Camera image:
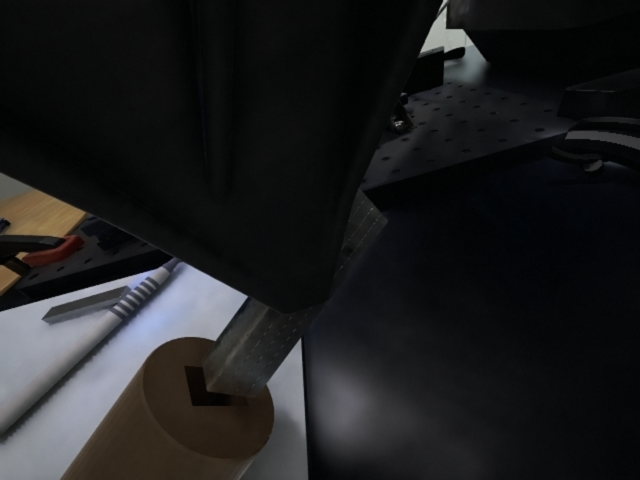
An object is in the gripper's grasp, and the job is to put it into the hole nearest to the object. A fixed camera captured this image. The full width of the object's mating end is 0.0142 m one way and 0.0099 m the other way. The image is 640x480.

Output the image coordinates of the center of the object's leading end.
(228, 379)
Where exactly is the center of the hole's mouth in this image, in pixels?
(216, 386)
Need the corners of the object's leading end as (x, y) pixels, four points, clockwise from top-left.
(200, 360), (245, 369), (255, 398), (205, 393)
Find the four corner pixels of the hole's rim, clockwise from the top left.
(183, 365), (235, 370), (248, 405), (191, 406)
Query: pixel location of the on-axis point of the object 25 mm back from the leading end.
(285, 302)
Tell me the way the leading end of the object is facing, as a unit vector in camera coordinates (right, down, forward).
[-0.60, 0.80, 0.02]
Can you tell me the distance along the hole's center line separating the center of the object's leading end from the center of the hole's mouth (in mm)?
4.3 mm
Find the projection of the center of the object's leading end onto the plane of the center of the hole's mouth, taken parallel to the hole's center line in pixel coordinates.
(218, 393)
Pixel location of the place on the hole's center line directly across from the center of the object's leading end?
(226, 373)
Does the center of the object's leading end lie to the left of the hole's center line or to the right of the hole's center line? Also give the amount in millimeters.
right, 1.4 mm
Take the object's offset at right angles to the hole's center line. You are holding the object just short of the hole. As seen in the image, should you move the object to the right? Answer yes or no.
No
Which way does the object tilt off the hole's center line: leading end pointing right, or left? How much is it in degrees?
0 degrees
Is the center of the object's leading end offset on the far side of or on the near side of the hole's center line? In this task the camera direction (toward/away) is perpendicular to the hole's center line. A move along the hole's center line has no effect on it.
near side
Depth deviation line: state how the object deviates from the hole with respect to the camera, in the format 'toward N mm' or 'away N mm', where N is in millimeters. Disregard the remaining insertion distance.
toward 1.7 mm
